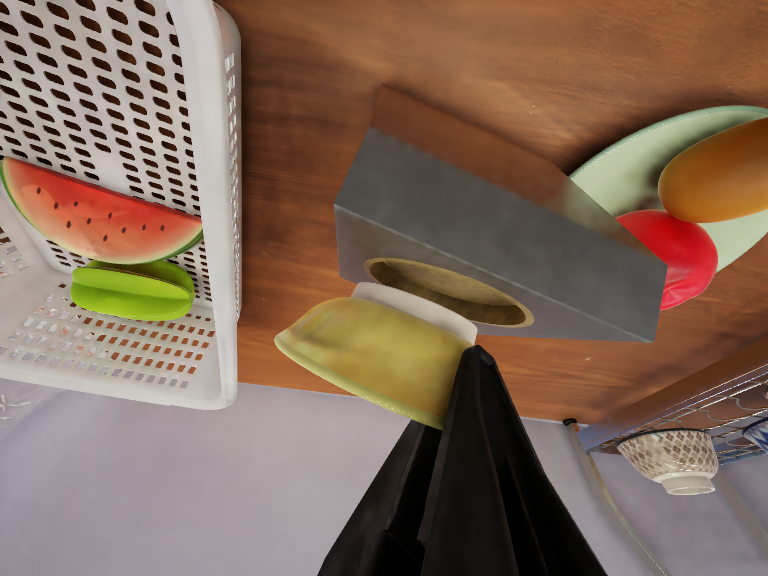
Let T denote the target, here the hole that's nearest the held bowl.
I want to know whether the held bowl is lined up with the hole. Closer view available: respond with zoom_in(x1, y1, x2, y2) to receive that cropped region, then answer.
zoom_in(200, 110, 550, 460)
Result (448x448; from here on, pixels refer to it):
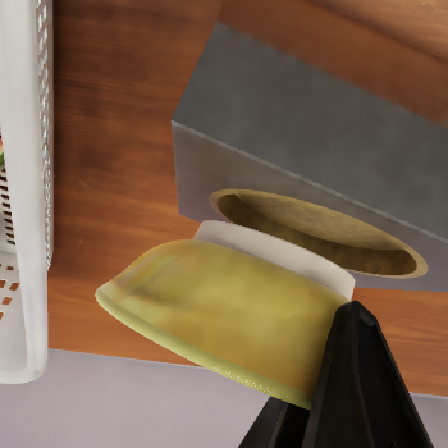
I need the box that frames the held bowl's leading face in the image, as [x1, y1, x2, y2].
[201, 219, 355, 282]
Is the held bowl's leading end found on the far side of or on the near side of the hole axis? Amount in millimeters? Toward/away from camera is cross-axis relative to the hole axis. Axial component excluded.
Can't tell exactly from this view: somewhere between 12.0 mm to the near side and 2.0 mm to the near side. A closer look or another angle would help.
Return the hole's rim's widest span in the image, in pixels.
210
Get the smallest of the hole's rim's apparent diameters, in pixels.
49
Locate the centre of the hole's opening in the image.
x=308, y=238
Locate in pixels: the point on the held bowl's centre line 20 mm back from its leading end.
x=258, y=297
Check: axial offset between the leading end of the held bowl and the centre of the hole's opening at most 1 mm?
no
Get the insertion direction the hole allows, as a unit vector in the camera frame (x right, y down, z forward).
[0.36, -0.91, 0.19]
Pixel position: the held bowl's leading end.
x=275, y=252
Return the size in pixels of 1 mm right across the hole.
2.3
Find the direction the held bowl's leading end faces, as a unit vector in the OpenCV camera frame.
[0.37, -0.91, 0.18]
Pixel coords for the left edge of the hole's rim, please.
x=217, y=207
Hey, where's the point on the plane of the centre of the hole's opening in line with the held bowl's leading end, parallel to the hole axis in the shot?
x=284, y=227
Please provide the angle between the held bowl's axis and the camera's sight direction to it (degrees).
81
